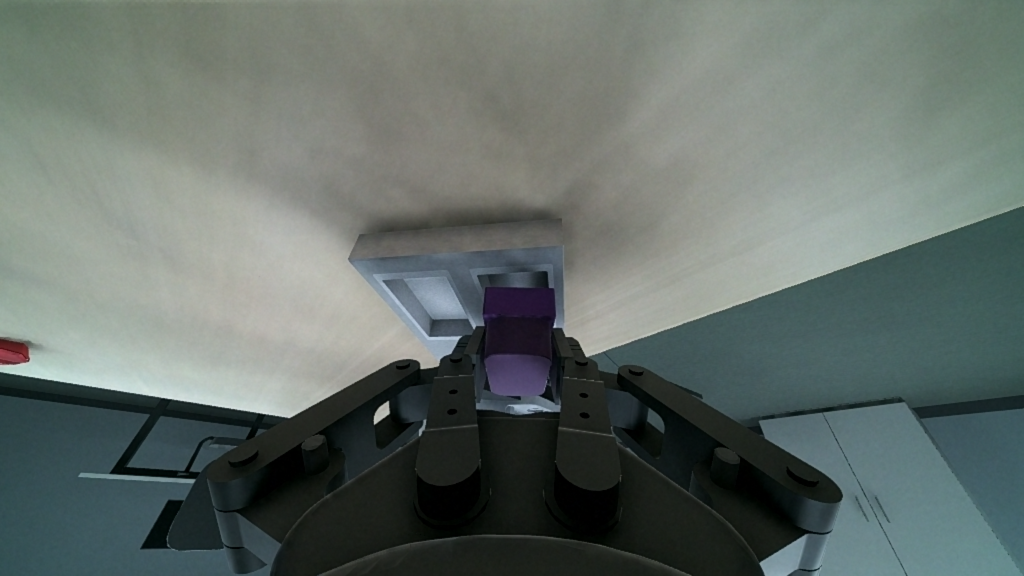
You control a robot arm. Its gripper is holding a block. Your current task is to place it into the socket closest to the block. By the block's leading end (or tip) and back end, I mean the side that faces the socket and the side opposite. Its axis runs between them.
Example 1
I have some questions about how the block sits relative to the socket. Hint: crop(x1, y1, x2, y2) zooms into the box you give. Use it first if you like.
crop(410, 190, 610, 390)
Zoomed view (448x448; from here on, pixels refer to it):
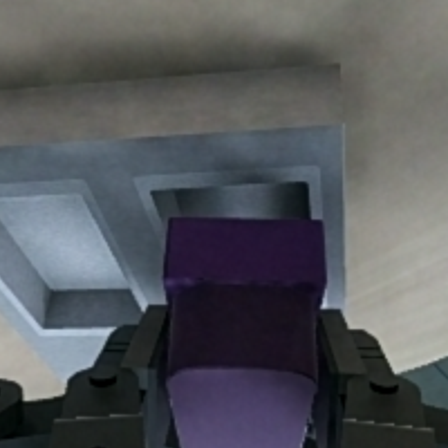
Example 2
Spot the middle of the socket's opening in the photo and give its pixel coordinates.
(246, 265)
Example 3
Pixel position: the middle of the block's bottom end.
(243, 291)
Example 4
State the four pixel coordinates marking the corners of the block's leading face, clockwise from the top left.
(167, 214), (324, 218), (298, 347), (185, 344)
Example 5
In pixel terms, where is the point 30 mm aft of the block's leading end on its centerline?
(241, 414)
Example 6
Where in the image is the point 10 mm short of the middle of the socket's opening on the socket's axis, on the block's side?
(244, 301)
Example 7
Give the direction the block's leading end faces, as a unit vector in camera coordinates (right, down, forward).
[0.03, -0.82, 0.57]
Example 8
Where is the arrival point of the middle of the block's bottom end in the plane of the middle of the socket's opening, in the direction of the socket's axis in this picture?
(244, 262)
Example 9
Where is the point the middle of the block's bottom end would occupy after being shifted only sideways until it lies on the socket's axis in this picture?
(245, 294)
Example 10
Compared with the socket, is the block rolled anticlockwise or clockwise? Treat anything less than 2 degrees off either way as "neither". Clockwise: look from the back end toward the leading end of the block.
clockwise
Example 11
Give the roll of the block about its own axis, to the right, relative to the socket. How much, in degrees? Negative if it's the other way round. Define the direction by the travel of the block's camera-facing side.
8
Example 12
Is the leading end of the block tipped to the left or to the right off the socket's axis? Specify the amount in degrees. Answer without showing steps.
left, 1 degree
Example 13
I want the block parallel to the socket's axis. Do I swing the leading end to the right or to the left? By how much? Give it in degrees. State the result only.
right, 1 degree
